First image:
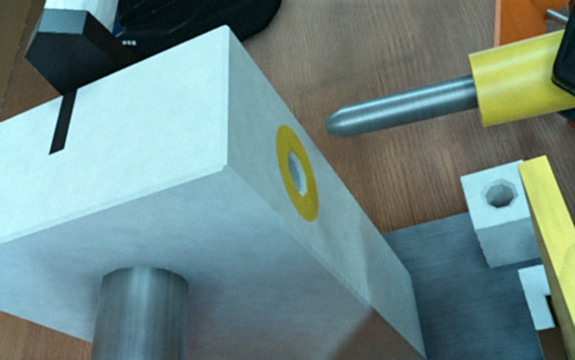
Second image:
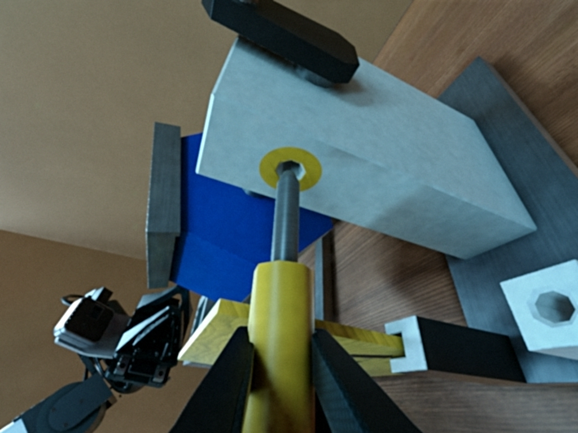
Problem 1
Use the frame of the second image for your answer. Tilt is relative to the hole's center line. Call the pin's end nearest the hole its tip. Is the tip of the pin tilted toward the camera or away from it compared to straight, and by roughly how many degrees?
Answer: Toward the camera, 5.1°

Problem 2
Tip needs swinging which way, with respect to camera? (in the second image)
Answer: Away from the camera.

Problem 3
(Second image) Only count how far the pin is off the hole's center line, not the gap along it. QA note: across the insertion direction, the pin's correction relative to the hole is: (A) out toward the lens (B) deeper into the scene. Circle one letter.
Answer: B

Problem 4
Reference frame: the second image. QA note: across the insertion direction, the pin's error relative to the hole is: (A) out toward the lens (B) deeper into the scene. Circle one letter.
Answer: A

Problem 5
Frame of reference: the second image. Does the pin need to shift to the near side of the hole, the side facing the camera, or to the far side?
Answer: far
